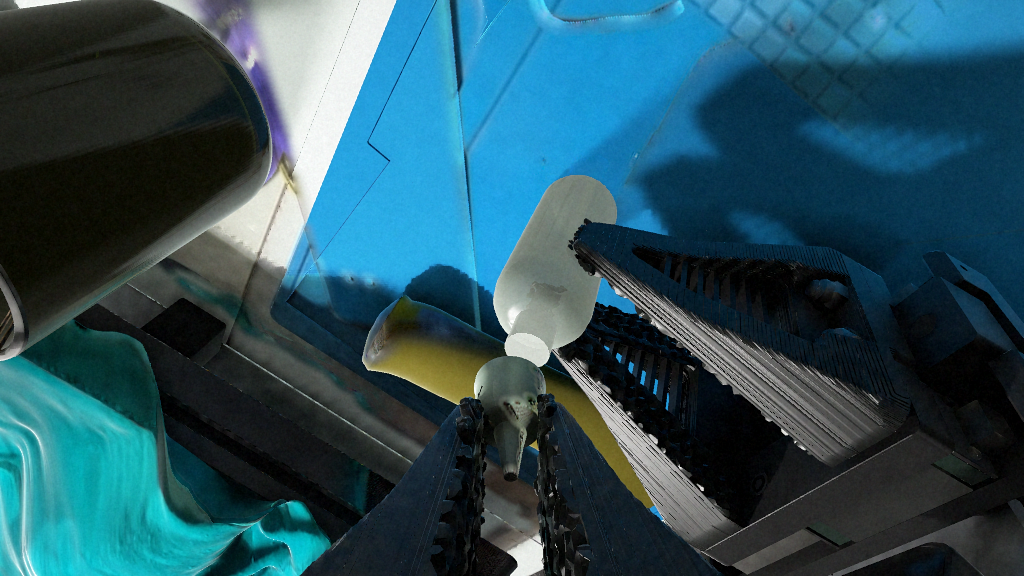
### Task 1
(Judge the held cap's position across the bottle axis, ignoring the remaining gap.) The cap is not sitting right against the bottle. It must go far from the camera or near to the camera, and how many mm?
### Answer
Far from the camera, by 3.1 mm.

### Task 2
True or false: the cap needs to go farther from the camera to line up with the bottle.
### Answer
True

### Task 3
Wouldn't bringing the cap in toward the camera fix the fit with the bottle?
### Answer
No

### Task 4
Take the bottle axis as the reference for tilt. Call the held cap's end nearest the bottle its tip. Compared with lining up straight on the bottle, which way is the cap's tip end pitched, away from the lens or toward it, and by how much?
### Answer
Away from the lens, 11.2°

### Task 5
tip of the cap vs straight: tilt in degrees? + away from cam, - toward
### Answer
+11.2°

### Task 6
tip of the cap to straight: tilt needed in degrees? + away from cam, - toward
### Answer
-11.2°

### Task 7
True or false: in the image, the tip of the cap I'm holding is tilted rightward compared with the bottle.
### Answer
False

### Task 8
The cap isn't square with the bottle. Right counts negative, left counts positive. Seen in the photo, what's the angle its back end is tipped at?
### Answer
-13.4°
